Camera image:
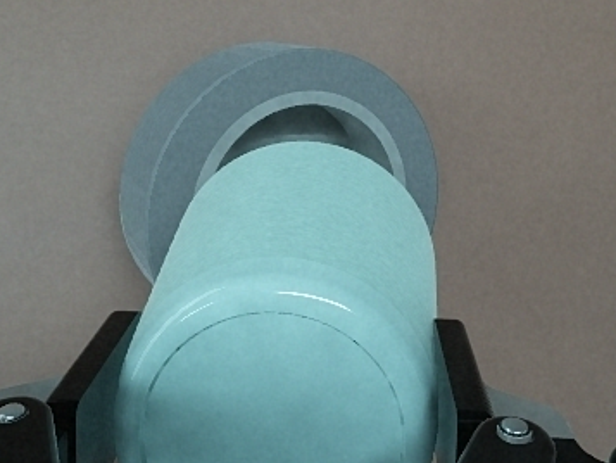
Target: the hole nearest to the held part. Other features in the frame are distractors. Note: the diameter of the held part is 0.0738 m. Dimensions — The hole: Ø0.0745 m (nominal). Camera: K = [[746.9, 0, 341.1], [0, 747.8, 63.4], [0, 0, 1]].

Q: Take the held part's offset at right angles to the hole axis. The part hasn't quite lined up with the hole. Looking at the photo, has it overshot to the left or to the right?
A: It has overshot to the left.
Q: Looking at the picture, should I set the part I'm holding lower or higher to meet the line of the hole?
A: higher
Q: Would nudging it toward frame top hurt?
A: No
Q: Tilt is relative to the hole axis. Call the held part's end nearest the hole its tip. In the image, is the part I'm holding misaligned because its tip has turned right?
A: Yes
